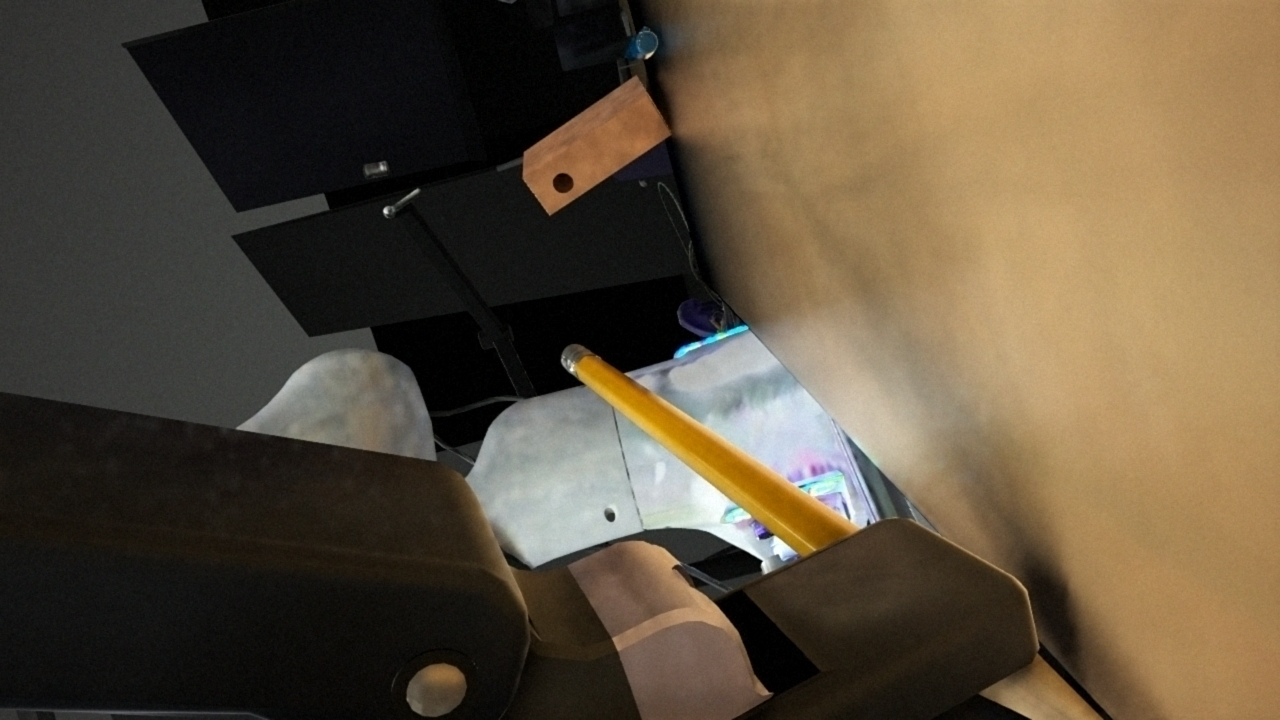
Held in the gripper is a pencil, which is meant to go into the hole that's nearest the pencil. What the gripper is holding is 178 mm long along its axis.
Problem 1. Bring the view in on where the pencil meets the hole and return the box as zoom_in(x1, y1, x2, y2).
zoom_in(400, 120, 750, 470)
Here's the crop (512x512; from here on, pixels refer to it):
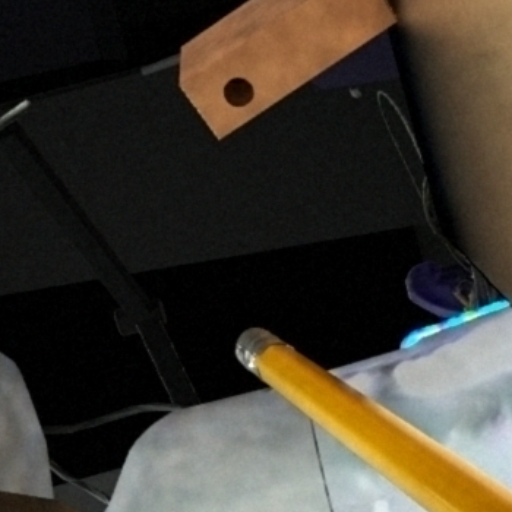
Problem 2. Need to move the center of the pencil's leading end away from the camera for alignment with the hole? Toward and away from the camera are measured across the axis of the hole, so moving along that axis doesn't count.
Yes
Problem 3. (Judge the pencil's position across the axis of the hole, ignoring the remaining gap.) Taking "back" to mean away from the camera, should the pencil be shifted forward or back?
back
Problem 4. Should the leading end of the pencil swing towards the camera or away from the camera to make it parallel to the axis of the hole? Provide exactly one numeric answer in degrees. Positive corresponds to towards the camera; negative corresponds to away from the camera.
15
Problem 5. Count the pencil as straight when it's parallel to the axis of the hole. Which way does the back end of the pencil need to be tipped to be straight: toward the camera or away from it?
The back end needs to be tipped away from the camera.
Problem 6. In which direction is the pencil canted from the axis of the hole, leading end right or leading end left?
Left
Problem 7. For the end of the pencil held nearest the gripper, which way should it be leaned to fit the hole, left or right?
left
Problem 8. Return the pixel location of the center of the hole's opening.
(238, 92)
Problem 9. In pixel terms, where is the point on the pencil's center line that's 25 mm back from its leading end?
(295, 376)
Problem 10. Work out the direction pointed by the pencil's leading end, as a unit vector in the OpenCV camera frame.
[-0.33, -0.19, 0.93]
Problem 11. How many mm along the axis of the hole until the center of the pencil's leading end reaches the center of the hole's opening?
180.3 mm
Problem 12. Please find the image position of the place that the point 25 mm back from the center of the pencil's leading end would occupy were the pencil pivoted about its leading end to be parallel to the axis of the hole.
(262, 417)
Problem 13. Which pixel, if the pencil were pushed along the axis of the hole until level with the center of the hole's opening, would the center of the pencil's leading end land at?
(233, 79)
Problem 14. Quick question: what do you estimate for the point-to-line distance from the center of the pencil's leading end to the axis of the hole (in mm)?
4.4
